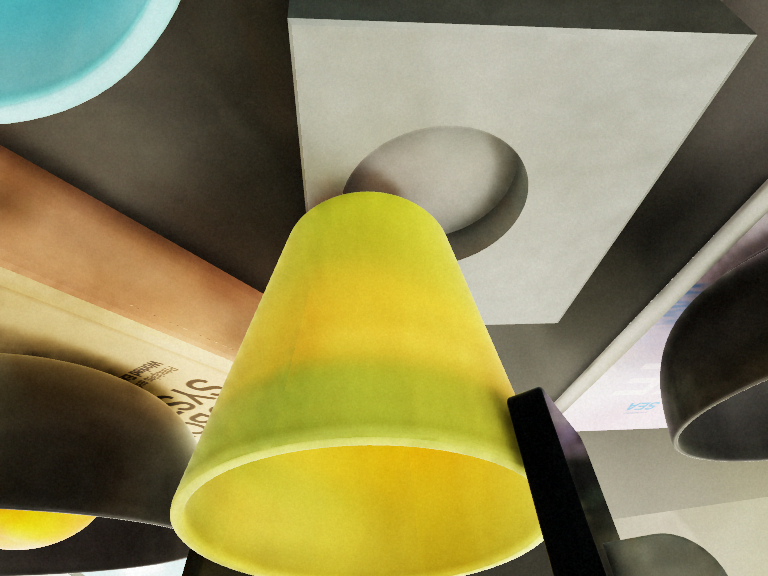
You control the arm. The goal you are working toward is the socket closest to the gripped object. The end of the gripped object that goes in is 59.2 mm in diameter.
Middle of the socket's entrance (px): [433, 207]
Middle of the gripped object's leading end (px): [368, 260]
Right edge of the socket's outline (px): [529, 195]
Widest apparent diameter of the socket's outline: 190 px
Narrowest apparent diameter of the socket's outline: 137 px
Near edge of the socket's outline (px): [431, 126]
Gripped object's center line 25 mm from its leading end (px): [368, 314]
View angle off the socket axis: 45.5°
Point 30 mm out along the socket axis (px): [448, 283]
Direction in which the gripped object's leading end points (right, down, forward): [-0.02, -0.69, 0.72]
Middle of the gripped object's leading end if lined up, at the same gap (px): [436, 220]
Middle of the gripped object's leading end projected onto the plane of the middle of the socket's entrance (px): [367, 247]
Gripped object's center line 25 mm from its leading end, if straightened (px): [372, 323]

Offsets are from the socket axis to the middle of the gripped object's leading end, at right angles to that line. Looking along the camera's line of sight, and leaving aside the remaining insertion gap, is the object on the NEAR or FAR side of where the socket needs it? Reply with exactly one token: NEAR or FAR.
FAR

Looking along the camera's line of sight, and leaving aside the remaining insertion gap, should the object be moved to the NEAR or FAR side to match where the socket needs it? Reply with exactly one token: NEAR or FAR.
NEAR

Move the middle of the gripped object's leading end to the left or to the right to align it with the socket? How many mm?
23.3 mm right

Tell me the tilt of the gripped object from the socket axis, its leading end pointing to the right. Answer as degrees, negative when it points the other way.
1.5

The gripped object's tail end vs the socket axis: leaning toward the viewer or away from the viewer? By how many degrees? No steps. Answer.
10.7° toward

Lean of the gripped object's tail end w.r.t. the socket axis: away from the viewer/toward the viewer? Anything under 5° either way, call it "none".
Toward
